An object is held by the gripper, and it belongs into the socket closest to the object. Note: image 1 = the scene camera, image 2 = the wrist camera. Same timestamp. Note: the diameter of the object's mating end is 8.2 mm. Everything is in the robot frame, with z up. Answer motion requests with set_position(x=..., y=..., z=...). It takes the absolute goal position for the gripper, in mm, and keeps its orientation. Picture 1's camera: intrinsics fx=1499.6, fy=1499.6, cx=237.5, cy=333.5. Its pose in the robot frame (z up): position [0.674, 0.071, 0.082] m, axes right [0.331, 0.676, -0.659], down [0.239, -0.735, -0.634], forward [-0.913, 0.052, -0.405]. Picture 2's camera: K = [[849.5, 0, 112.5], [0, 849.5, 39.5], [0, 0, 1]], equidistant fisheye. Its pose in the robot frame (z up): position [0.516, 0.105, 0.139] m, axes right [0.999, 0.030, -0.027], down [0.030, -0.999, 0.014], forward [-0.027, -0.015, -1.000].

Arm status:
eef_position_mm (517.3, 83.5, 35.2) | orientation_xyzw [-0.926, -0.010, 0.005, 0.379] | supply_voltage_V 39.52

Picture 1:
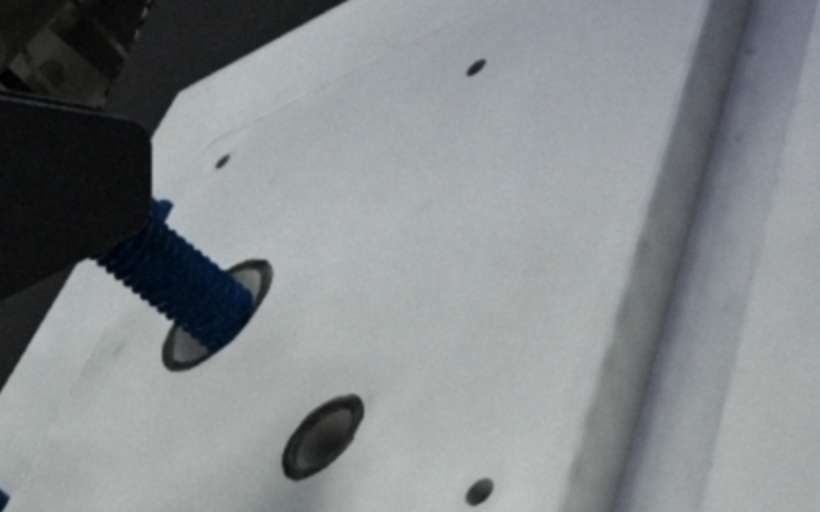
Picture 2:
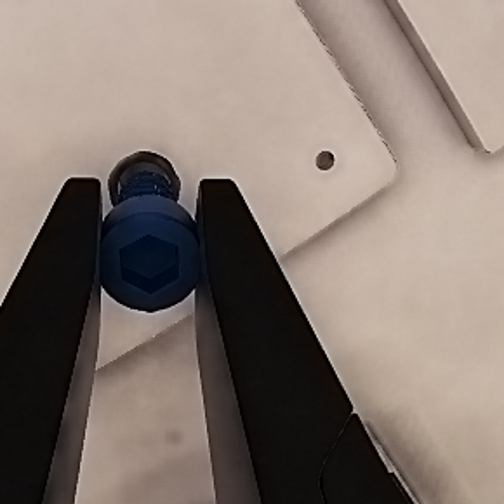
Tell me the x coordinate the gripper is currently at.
517.3 mm
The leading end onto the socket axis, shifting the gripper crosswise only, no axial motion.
set_position(x=517.2, y=81.3, z=35.2)
